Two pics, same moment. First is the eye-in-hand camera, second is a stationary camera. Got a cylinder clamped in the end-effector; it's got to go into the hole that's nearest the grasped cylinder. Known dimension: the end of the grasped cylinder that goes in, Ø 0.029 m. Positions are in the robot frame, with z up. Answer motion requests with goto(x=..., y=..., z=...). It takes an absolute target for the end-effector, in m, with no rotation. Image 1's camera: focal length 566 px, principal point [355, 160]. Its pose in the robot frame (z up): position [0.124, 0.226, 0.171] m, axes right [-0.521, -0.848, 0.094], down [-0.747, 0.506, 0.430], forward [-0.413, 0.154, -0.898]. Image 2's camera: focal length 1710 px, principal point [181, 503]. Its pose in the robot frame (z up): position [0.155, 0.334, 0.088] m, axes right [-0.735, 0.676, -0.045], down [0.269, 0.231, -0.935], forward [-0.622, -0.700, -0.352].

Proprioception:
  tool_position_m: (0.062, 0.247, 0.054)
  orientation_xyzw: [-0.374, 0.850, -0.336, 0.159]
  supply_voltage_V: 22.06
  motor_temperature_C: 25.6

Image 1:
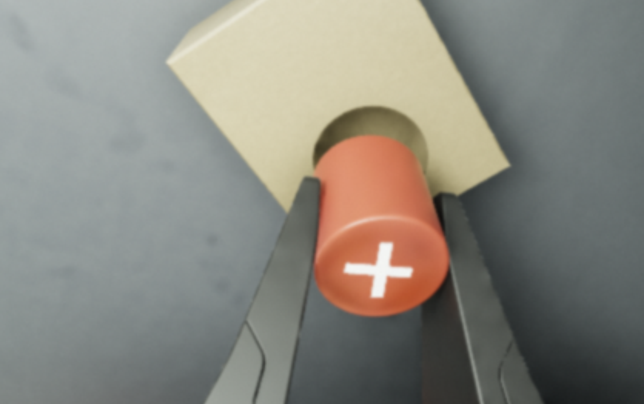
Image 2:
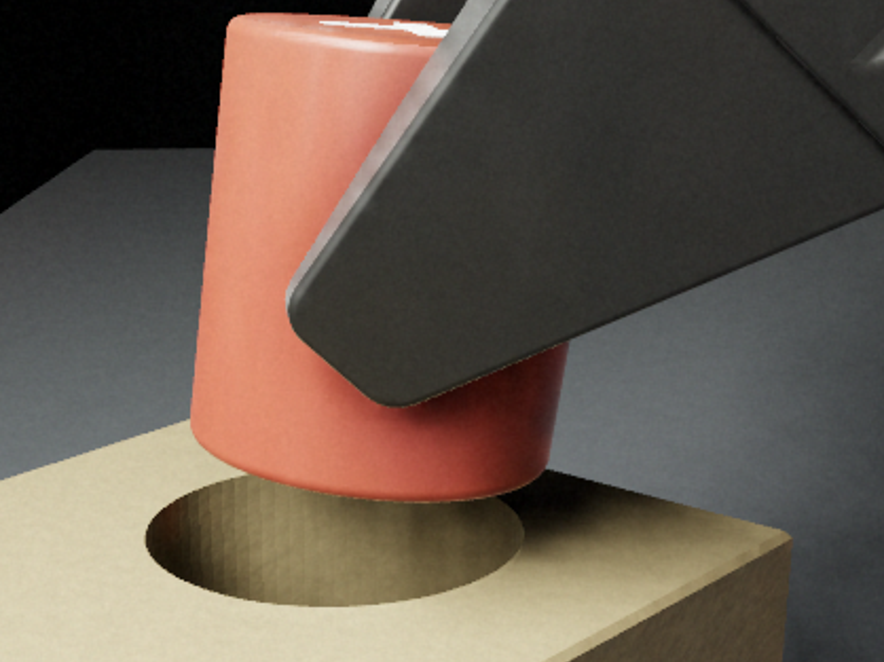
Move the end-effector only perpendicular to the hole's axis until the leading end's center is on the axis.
goto(x=0.063, y=0.244, z=0.054)
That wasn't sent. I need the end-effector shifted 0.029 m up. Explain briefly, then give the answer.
Now at (0.062, 0.247, 0.054)
Move by (0.000, 0.000, 0.029)
x: 0.062 + 0.000 = 0.062
y: 0.247 + 0.000 = 0.247
z: 0.054 + 0.029 = 0.083
=> goto(x=0.062, y=0.247, z=0.083)
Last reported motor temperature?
25.6 C
